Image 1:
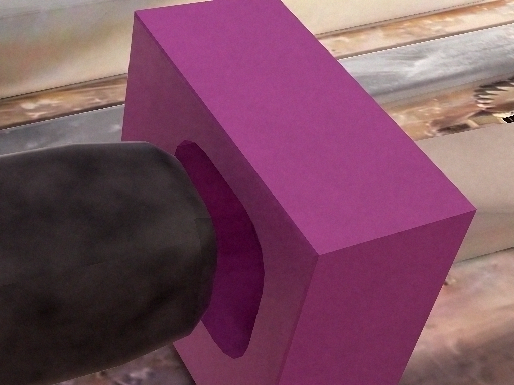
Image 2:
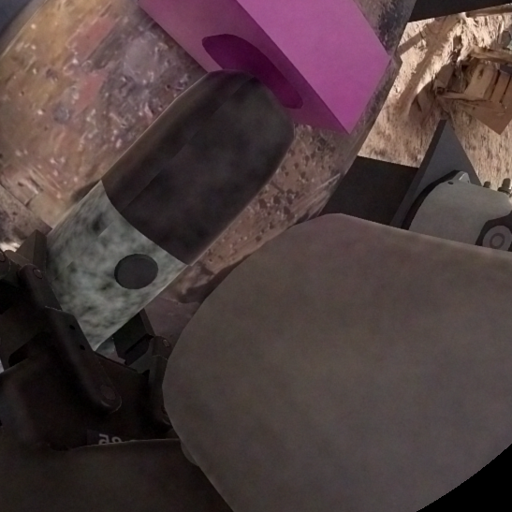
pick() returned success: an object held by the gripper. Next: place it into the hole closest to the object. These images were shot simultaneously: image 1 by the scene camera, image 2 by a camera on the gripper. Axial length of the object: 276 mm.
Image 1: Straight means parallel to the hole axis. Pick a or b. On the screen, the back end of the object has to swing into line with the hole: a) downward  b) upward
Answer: a
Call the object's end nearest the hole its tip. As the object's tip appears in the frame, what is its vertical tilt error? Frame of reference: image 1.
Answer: Tip tilted down
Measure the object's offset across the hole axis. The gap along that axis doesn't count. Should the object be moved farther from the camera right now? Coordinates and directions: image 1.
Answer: Yes
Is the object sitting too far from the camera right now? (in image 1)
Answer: No
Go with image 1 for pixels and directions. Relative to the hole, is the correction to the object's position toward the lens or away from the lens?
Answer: Away from the lens
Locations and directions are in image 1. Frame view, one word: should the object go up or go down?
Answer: down
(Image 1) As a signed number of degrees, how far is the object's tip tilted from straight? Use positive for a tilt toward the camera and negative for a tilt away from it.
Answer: +3.3°
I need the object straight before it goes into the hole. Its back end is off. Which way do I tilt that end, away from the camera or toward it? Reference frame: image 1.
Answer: Toward the camera.
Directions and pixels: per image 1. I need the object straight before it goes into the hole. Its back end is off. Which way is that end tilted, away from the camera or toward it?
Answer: Away from the camera.
